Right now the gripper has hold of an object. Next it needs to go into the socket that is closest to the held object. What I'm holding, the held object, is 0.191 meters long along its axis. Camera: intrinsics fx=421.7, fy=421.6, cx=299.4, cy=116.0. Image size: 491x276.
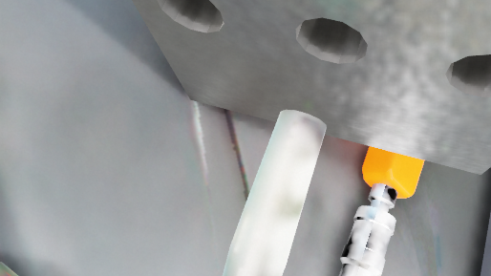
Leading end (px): (303, 120)
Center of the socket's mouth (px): (330, 42)
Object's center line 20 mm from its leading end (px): (273, 205)
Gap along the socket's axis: 19.5 mm
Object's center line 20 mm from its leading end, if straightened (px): (276, 205)
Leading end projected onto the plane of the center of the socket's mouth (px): (325, 49)

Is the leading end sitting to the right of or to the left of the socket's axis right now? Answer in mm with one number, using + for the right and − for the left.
-0.7

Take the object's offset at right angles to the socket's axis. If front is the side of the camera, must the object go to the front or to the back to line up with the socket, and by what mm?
To the front, 3.4 mm.

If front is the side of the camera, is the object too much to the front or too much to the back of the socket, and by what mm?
Too much to the back, 3.4 mm.

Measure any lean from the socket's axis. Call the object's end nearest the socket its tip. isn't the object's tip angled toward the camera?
yes

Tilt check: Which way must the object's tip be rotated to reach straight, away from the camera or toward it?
The tip must be rotated 5° away from the camera.

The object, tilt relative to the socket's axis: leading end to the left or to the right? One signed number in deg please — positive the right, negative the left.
2
